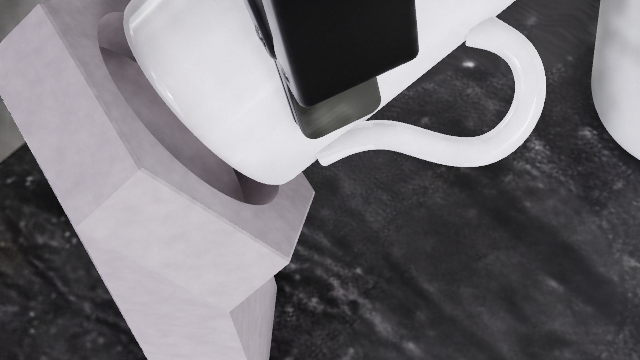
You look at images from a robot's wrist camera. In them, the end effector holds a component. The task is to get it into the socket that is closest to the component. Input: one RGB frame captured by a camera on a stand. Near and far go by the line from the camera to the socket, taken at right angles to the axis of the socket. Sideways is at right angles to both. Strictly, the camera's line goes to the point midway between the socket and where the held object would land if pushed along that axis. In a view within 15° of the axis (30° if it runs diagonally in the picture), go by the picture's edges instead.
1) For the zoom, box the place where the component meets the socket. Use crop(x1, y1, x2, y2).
crop(40, 0, 400, 360)
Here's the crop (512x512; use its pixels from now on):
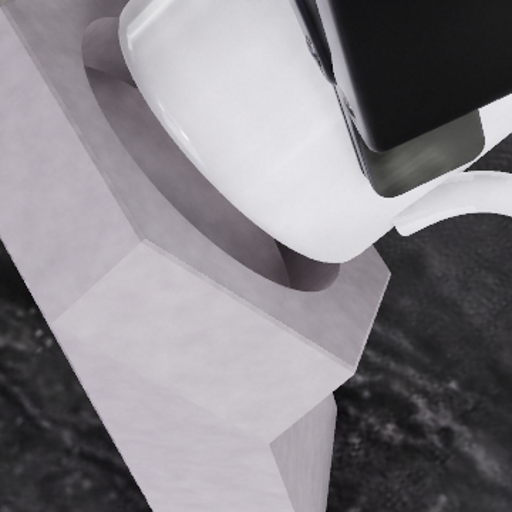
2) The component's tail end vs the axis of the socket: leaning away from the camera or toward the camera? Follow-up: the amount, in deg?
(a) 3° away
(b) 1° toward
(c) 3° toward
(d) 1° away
a
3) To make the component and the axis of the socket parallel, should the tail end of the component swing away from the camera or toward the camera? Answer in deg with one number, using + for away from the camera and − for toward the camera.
-3
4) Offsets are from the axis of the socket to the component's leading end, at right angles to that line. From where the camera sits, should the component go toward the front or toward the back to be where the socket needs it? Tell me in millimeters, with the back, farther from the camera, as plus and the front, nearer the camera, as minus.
-1.7 mm
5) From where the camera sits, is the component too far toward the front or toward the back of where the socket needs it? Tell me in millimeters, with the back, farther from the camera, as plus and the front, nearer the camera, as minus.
+1.7 mm
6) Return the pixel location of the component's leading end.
(236,137)
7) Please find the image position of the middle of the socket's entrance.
(217,151)
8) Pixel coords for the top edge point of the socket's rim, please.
(95,19)
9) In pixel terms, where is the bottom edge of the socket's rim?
(335,280)
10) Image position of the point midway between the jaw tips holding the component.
(357,53)
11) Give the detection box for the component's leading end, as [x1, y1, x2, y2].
[113, 10, 348, 266]
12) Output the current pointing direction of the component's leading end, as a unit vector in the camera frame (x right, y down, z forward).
[-0.74, 0.62, 0.27]
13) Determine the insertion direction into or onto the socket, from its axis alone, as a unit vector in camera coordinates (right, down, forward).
[-0.73, 0.61, 0.31]
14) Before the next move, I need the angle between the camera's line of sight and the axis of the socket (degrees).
69°
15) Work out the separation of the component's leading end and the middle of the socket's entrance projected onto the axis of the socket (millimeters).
4.5 mm
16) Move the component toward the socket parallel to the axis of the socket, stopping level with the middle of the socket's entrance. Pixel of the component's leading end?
(221,151)
